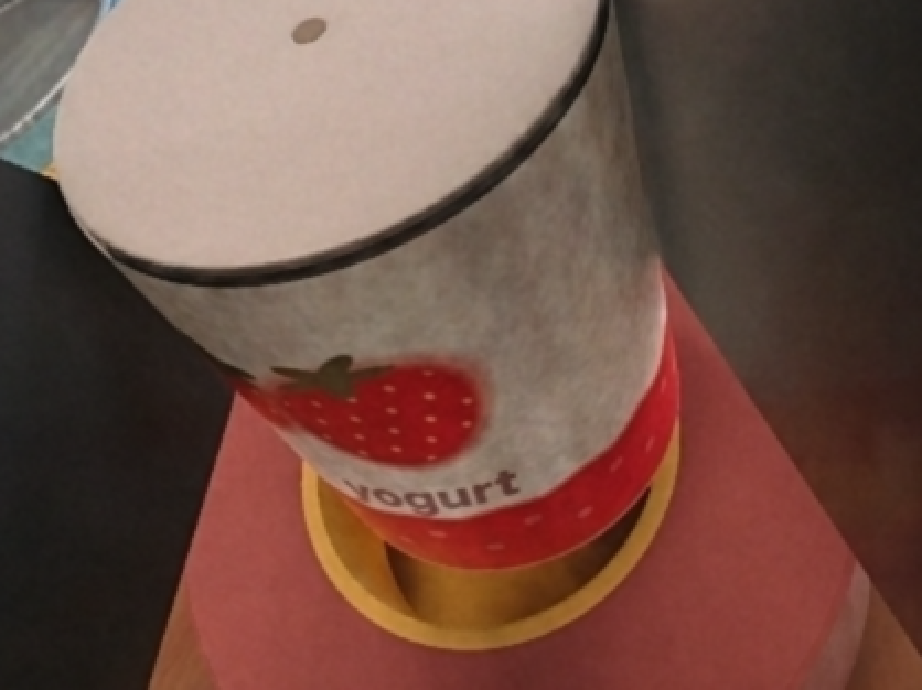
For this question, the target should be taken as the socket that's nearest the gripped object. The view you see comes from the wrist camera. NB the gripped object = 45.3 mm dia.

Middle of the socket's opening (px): (476, 440)
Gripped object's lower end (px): (495, 396)
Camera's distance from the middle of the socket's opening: 12.6 cm
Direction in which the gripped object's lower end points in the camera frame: [0.31, 0.57, 0.76]
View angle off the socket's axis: 29.8°
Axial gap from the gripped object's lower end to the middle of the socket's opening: 7.9 mm
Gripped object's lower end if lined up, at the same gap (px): (455, 416)
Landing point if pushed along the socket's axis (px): (514, 420)
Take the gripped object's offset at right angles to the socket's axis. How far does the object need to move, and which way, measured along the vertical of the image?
1.8 mm toward the bottom
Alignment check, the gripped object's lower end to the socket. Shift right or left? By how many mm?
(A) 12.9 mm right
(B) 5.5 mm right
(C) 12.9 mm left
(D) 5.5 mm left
D
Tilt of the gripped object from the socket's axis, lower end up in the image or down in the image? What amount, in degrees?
1.8° down
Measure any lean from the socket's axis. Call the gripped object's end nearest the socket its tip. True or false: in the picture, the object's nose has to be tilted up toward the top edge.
True
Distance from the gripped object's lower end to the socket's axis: 5.8 mm
